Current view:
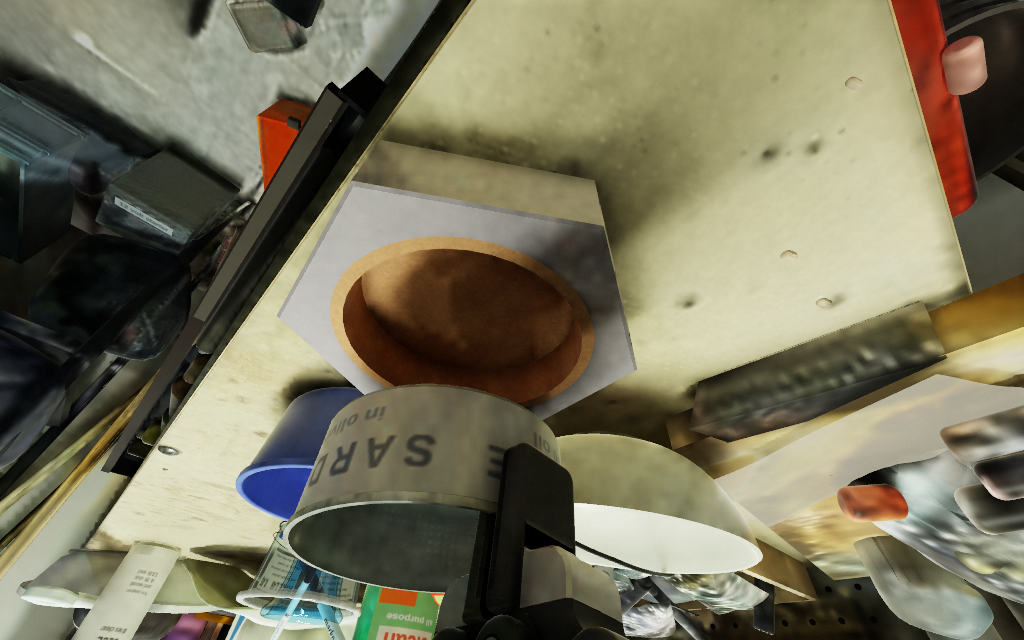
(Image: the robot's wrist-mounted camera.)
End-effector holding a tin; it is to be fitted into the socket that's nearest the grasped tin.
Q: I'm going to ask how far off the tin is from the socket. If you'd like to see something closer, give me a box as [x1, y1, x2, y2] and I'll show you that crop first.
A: [200, 170, 670, 640]
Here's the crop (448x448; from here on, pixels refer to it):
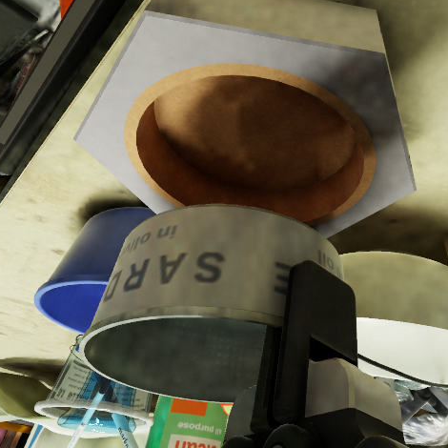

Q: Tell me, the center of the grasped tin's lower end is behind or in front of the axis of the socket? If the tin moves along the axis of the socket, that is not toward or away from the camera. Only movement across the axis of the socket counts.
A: behind

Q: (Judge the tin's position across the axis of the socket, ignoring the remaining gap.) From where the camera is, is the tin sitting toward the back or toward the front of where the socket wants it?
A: back

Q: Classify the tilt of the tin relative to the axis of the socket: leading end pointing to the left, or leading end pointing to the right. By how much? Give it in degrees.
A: left, 1 degree

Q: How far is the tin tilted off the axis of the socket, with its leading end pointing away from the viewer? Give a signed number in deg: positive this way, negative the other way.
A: 3

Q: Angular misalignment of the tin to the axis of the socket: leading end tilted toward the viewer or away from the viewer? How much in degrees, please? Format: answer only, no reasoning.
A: away, 3 degrees

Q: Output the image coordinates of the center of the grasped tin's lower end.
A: (235, 267)

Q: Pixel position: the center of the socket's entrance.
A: (251, 166)

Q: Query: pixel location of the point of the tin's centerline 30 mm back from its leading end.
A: (222, 352)

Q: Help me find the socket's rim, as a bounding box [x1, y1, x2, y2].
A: [136, 75, 364, 226]

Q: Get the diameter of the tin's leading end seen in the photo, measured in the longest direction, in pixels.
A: 216 px

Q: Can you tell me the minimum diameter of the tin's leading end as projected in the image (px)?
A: 107 px

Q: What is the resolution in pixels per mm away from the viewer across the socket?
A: 1.7

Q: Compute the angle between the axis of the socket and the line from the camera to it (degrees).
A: 51 degrees

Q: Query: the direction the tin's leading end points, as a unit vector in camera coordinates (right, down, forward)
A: [0.02, -0.68, 0.73]

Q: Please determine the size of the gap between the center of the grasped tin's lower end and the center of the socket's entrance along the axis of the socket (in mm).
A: 26 mm

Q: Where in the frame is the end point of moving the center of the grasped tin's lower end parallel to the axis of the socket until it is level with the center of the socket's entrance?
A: (245, 210)

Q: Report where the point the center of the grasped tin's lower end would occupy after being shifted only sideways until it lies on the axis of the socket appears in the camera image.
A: (240, 227)
